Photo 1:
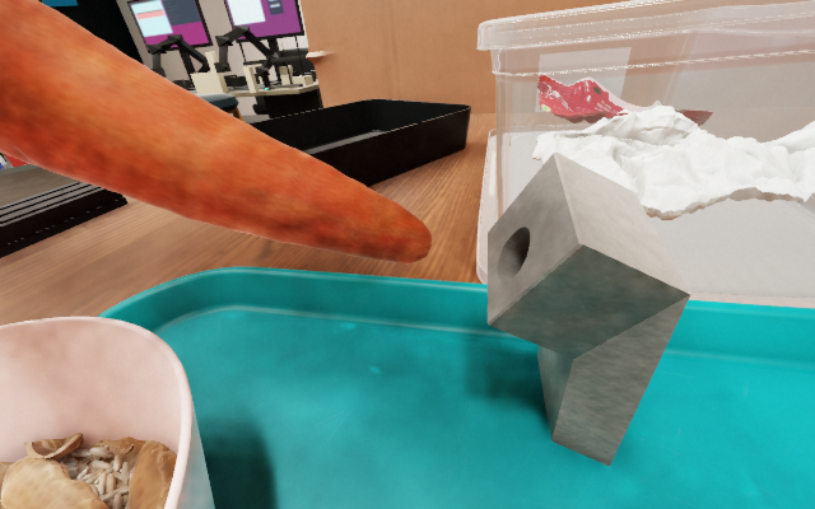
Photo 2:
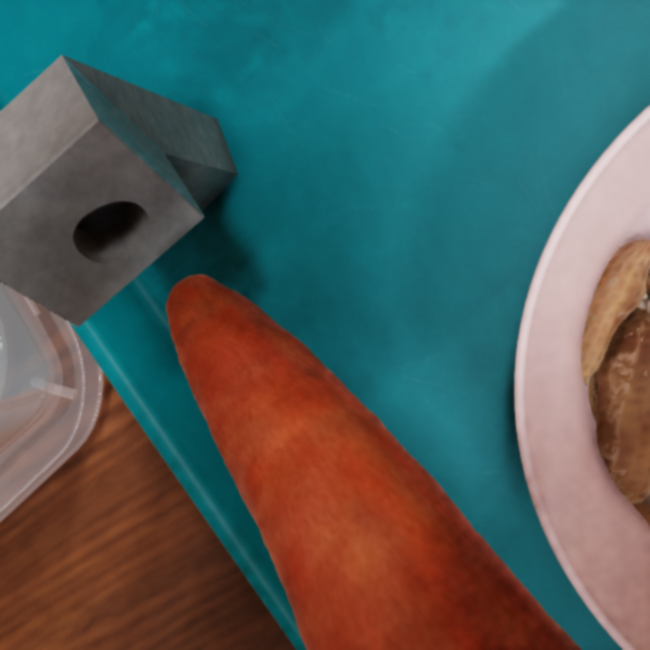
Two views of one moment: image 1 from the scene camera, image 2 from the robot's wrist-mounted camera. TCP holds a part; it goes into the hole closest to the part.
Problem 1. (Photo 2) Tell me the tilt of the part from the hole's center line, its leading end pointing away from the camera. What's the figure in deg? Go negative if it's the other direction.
4
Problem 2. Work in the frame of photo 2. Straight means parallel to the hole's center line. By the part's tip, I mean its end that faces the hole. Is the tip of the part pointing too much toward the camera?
No
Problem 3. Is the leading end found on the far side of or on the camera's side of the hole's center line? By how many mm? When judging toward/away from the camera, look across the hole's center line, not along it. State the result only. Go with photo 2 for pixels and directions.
Far side, 1.7 mm
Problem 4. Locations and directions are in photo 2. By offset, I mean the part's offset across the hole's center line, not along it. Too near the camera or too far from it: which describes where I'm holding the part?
Too far from it.
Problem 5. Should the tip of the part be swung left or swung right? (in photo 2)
It should be swung right.
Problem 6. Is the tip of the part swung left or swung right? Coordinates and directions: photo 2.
It's swung left.
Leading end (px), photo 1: (430, 249)
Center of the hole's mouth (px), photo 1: (513, 254)
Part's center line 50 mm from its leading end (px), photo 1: (194, 148)
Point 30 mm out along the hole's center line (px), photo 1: (395, 201)
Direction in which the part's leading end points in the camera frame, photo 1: [0.90, 0.37, 0.23]
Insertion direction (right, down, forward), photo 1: [0.91, 0.38, 0.15]
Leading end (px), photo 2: (186, 286)
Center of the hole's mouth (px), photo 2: (112, 232)
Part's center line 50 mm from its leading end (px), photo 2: (330, 512)
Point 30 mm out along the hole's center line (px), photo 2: (168, 343)
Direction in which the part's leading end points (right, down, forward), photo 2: [-0.48, -0.59, 0.66]
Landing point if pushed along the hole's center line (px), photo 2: (150, 222)
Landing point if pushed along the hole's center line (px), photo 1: (504, 281)
